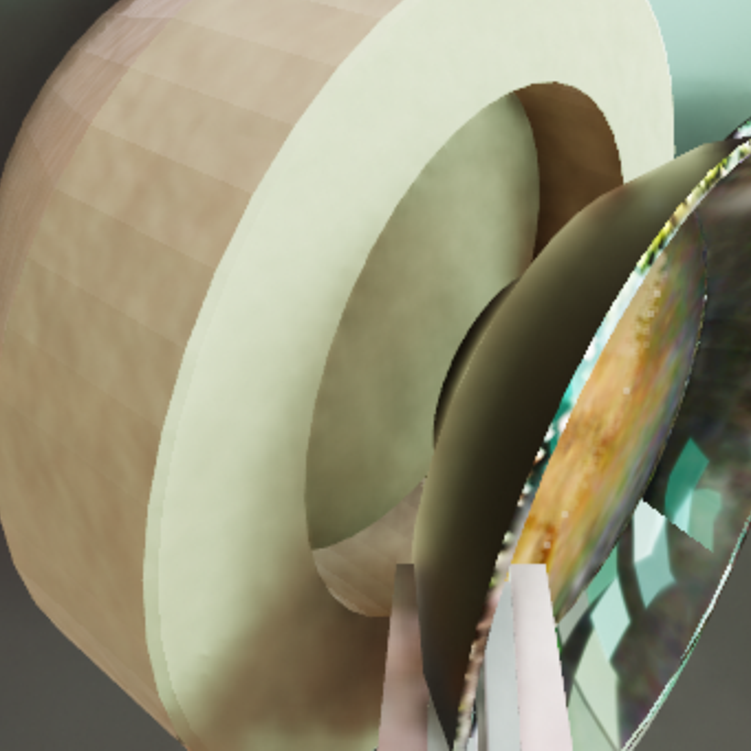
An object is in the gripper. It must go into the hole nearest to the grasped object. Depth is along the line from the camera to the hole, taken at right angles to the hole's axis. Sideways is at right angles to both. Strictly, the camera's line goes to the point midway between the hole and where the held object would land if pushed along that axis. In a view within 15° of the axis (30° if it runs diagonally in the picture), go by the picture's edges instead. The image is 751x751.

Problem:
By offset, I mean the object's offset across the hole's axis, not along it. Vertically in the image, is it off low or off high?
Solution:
Low
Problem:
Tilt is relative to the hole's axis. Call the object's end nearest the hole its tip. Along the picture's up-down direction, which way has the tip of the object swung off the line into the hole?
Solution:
Upward
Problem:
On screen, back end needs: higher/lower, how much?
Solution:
Higher, 3°
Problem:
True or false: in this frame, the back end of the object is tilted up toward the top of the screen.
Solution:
False
